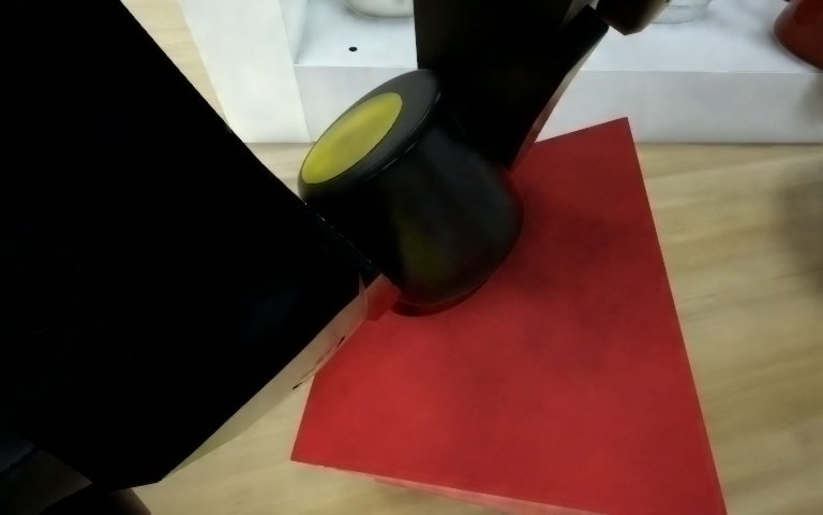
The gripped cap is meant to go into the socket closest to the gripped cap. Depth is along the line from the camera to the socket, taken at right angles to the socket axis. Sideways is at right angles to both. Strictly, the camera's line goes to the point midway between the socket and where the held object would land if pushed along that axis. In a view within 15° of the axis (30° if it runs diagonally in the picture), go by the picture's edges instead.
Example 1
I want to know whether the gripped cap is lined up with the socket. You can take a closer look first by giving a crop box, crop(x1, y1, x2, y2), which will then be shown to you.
crop(363, 20, 823, 480)
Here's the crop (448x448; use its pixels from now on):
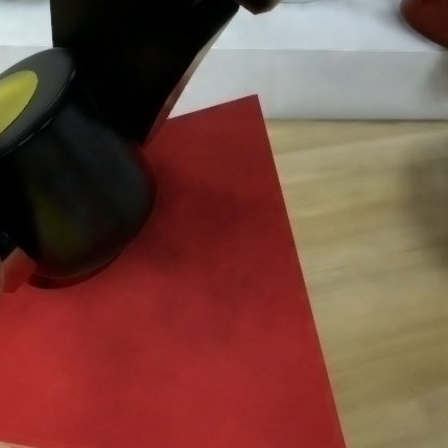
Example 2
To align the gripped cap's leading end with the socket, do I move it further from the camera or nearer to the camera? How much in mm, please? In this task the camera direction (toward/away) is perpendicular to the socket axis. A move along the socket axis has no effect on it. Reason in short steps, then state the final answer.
Leading end at x=80, y=208, socket at x=66, y=220
Gap along the axis ≈ 8.2 mm
Pushed straight in, it lands at x=95, y=230
Its miss has a component of 25.6 px nearer to the camera
Scale that way ≈ 3.26 px/mm
Offset = 25.6 / 3.26 = 7.9 mm
So: 7.9 mm further
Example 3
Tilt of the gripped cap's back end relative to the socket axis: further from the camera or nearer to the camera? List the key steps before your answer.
Leading end at x=80, y=208
20 mm back along its center line: x=22, y=135
If it were straight, that would be at x=29, y=137
The difference has a component of 6.7 px further from the camera
At about 3.23 px/mm, that's 6.7 / 3.23 = 2.1 mm
Its back end leans asin(2.1 / 20) = 6° that way, so its leading end points nearer to the camera
So: Further
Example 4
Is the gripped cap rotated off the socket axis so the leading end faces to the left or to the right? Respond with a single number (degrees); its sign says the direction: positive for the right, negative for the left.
+2
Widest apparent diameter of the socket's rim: 151 px
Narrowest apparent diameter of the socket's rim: 107 px
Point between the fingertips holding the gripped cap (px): x=46, y=180
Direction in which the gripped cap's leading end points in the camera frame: [0.54, 0.57, 0.62]
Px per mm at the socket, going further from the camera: 3.0
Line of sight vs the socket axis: 45°
